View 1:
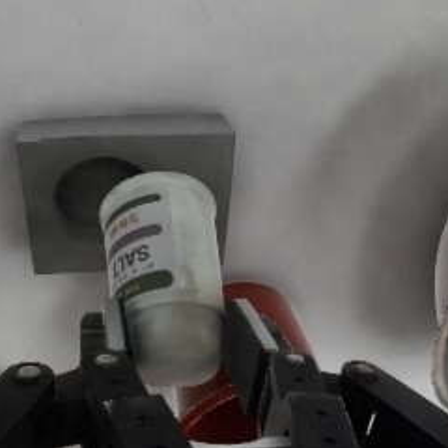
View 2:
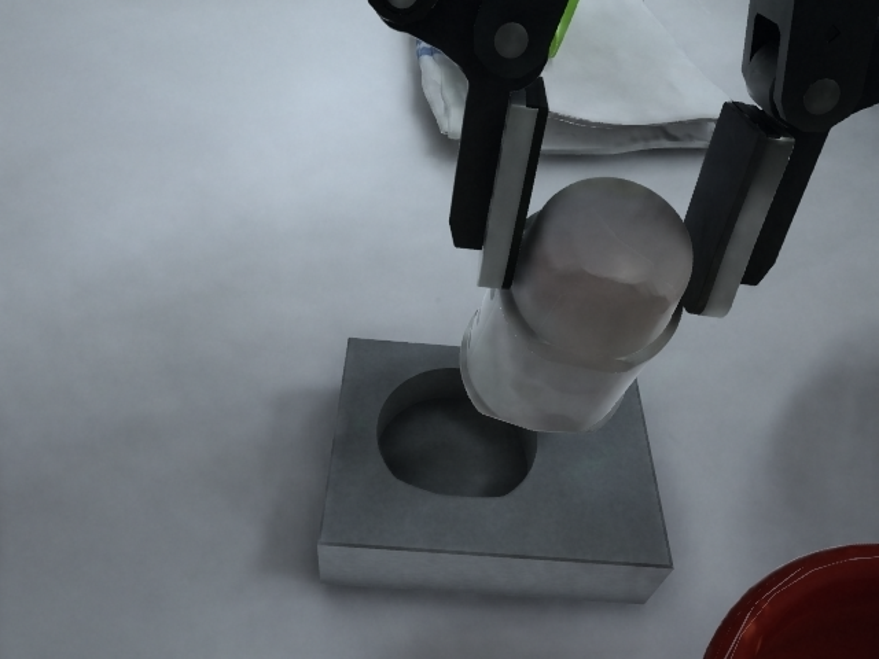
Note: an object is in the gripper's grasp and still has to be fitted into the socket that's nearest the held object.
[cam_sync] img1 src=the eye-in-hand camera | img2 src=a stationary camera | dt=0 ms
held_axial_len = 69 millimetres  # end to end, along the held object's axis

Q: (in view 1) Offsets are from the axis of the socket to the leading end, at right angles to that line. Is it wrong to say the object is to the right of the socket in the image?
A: No
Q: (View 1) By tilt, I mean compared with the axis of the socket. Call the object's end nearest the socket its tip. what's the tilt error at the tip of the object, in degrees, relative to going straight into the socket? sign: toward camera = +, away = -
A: +20°
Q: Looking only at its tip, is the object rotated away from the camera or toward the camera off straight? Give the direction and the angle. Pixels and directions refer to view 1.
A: Toward the camera, 20°
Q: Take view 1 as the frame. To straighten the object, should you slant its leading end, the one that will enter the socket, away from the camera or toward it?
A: away
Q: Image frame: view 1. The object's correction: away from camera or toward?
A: Away from the camera.
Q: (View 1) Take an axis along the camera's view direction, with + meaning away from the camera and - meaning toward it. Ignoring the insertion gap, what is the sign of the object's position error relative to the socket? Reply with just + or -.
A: -
